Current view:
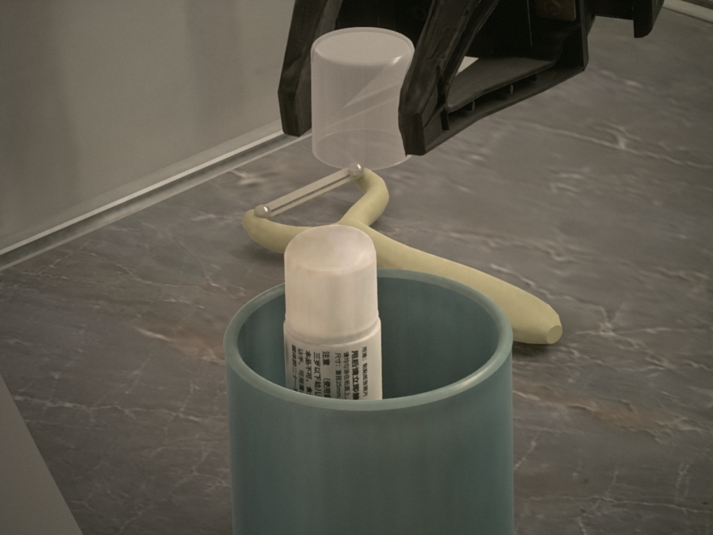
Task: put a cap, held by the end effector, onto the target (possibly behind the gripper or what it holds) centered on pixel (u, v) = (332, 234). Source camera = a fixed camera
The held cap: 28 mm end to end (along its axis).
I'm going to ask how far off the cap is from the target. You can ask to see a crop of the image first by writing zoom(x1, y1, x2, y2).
zoom(190, 0, 480, 290)
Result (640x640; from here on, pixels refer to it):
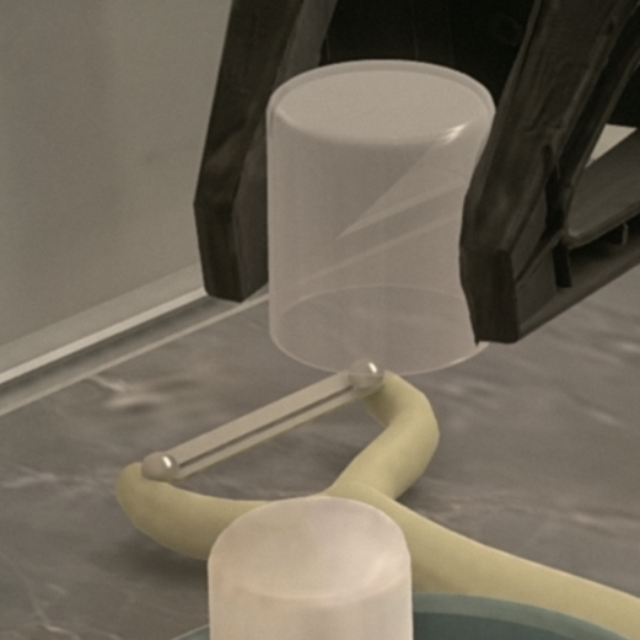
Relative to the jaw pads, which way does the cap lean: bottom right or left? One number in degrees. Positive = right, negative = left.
-0.3
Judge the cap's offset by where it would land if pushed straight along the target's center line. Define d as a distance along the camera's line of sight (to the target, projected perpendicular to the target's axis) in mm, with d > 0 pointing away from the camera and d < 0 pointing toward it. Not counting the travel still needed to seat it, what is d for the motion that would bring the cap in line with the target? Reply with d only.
1
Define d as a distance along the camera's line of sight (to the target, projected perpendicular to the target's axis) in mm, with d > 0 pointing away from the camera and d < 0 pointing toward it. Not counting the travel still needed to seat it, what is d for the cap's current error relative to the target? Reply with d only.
-1
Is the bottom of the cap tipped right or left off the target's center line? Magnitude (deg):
left, 1.0 degrees
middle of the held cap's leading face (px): (382, 329)
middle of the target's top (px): (314, 518)
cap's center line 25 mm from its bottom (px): (380, 122)
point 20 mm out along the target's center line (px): (308, 359)
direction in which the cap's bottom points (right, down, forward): [0.01, 0.89, 0.45]
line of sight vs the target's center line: 63.6 degrees
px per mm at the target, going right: 8.7
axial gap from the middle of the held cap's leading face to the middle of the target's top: 24 mm
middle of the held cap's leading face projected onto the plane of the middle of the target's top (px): (388, 521)
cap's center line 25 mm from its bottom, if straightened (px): (376, 123)
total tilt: 1.0 degrees
